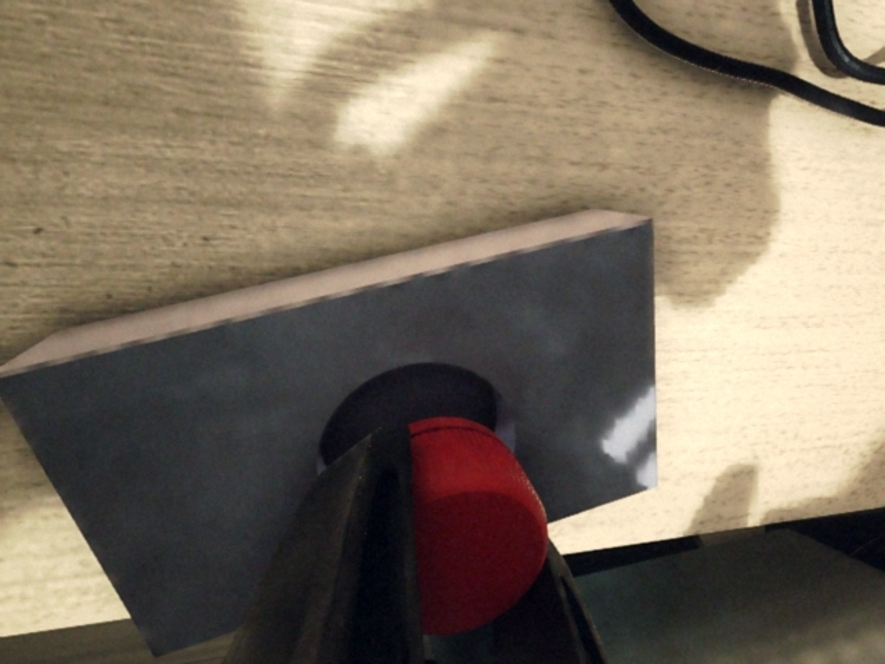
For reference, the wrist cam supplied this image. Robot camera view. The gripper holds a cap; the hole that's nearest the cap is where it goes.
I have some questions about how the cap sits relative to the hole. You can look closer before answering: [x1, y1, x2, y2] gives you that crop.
[250, 210, 700, 660]
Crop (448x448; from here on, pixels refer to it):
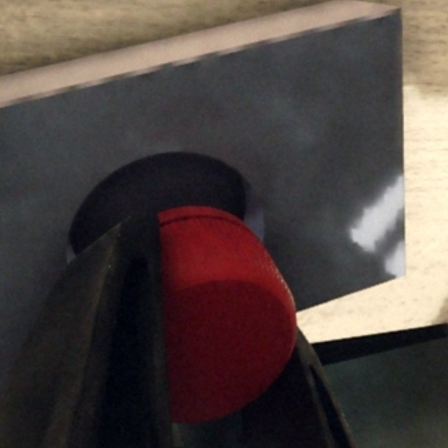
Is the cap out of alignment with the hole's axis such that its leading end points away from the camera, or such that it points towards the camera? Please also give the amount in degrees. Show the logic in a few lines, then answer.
Leading end at (184, 282)
10 mm back along its center line: (198, 321)
If it were straight, that would be at (198, 321)
The difference has a component of 0.0 px towards the camera
At about 4.83 px/mm, that's 0.0 / 4.83 = 0.0 mm
Its rear end leans asin(0.0 / 10) = 0° that way
=> 0 deg
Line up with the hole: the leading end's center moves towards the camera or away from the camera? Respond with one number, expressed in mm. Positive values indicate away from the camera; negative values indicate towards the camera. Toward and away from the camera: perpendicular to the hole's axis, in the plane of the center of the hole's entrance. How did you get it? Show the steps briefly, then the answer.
Leading end at (184, 282), hole at (170, 244)
Gap along the axis ≈ 3.5 mm
Pushed straight in, it lands at (180, 270)
Its miss has a component of 27.2 px away from the camera
Scale that way ≈ 4.5 px/mm
Offset = 27.2 / 4.5 = 6.0 mm
=> -6.0
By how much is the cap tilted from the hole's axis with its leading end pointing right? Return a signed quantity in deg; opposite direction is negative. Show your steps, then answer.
Leading end at (184, 282)
10 mm back along its center line: (198, 321)
If it were straight, that would be at (198, 321)
The difference has a component of 0.2 px right
At about 6.3 px/mm, that's 0.2 / 6.3 = 0.0 mm
Its rear end leans asin(0.0 / 10) = 0° that way
=> 0
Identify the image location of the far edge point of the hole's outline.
(196, 318)
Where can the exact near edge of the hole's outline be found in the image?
(139, 158)
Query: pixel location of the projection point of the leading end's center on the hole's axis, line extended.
(174, 256)
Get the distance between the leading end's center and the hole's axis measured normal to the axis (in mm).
6.1 mm
